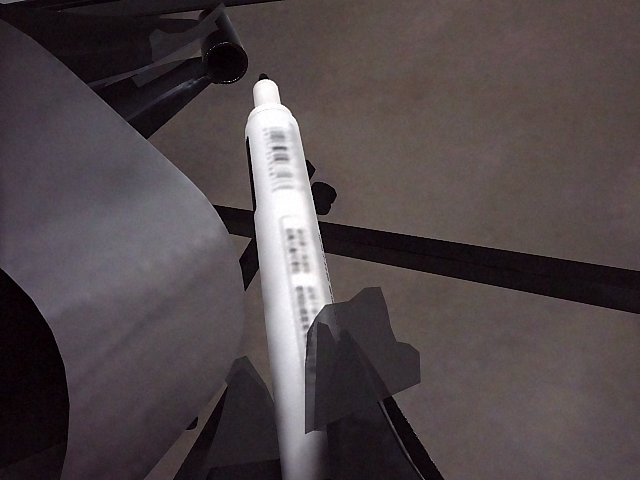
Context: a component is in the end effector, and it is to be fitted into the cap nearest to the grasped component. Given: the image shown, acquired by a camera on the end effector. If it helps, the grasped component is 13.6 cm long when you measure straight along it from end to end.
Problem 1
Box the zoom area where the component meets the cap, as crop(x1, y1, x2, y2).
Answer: crop(190, 0, 360, 170)
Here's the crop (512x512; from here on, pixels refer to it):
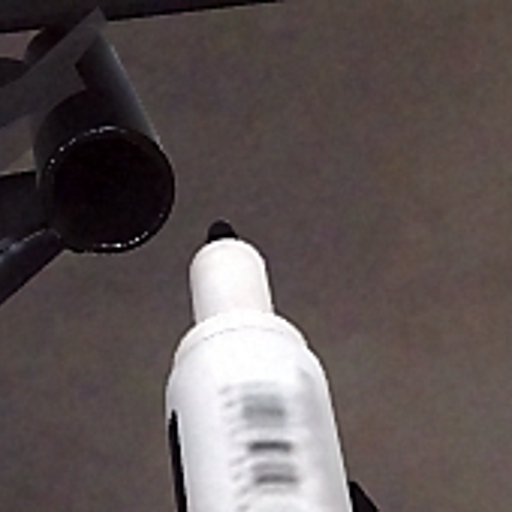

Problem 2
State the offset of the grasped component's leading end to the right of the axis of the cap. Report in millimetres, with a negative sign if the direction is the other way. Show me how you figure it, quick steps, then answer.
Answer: Leading end at (219, 224), cap at (108, 192)
Gap along the axis ≈ 14.6 mm
Pushed straight in, it lands at (195, 168)
Its miss has a component of 90.4 px to the right
Scale that way ≈ 9.47 px/mm
Offset = 90.4 / 9.47 = 9.5 mm
Answer: +9.5

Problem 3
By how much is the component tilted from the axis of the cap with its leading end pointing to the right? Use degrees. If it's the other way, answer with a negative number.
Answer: +8

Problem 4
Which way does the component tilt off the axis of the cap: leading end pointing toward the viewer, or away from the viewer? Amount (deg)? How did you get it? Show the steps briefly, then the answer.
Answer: Leading end at (219, 224)
30 mm back along its center line: (249, 414)
If it were straight, that would be at (278, 363)
The difference has a component of 41.1 px away from the viewer
At about 9.73 px/mm, that's 41.1 / 9.73 = 4.2 mm
Its back end leans asin(4.2 / 30) = 8° that way, so its leading end points toward the viewer
Answer: Toward, 8°

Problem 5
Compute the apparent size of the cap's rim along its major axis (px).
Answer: 112 px

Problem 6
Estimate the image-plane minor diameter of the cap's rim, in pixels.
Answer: 105 px

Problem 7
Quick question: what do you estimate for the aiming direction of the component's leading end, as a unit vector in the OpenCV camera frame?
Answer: [-0.14, -0.73, 0.67]

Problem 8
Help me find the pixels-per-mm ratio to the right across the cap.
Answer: 9.5
